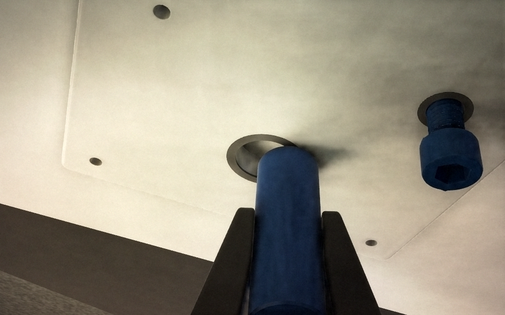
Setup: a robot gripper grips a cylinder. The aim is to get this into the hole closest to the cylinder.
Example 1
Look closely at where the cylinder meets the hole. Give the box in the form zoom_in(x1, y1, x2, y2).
zoom_in(120, 35, 400, 315)
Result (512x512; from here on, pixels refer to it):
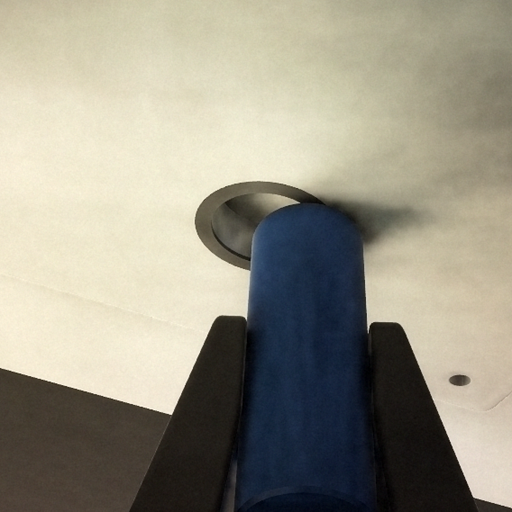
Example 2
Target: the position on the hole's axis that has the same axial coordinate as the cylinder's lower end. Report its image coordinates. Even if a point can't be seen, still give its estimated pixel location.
[265, 243]
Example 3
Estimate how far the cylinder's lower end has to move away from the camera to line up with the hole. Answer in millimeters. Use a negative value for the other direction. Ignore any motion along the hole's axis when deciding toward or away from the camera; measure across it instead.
1
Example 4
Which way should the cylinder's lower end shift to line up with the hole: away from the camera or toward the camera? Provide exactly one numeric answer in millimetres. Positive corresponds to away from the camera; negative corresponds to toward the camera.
1
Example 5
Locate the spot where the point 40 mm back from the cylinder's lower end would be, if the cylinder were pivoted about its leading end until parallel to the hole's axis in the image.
[280, 493]
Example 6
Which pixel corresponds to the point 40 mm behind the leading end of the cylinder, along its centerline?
[305, 465]
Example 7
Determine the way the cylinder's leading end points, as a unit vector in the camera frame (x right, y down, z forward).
[0.05, -0.65, 0.76]
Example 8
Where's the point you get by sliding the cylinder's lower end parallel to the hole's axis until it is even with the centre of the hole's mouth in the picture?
[308, 229]
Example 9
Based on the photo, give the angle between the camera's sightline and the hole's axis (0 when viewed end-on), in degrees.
51°
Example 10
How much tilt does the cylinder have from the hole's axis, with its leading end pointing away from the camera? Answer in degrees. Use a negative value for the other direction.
10
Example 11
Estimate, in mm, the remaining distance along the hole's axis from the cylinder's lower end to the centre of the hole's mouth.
3 mm
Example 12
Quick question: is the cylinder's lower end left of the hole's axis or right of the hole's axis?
right
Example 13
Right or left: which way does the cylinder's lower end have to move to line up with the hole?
left
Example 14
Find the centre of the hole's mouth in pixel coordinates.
[266, 230]
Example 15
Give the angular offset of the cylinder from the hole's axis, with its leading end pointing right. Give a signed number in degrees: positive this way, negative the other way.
-3
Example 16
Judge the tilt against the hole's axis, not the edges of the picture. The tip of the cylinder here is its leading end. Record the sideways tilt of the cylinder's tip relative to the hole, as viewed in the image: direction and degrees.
Left, 3°
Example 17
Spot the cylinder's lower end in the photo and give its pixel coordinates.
[307, 243]
